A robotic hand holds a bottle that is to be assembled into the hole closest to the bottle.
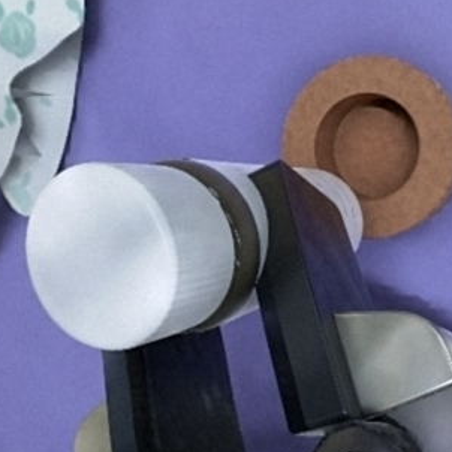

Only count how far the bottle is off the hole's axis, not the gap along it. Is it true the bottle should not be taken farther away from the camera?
Yes

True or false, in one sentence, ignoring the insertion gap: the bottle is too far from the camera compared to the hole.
True, it is too far from the camera.

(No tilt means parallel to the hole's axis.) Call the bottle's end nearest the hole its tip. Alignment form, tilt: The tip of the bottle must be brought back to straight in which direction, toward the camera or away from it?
The tip must be brought back 4° toward the camera.

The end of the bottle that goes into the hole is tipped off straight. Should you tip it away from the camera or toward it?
toward

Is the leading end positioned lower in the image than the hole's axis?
Yes

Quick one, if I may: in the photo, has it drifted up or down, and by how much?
Down, 16 mm

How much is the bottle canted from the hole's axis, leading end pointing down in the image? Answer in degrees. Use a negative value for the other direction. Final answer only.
1

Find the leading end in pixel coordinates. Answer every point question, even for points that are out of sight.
[313, 222]

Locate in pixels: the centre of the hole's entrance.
[365, 146]

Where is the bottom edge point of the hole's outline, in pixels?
[370, 201]

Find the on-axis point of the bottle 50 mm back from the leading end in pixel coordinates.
[205, 242]

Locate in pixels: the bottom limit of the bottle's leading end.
[317, 273]

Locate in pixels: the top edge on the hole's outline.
[360, 92]

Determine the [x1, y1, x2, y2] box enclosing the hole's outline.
[314, 92, 419, 201]

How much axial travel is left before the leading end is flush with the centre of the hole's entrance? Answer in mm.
7 mm

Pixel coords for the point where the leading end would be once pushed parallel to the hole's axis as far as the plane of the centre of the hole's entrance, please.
[324, 219]
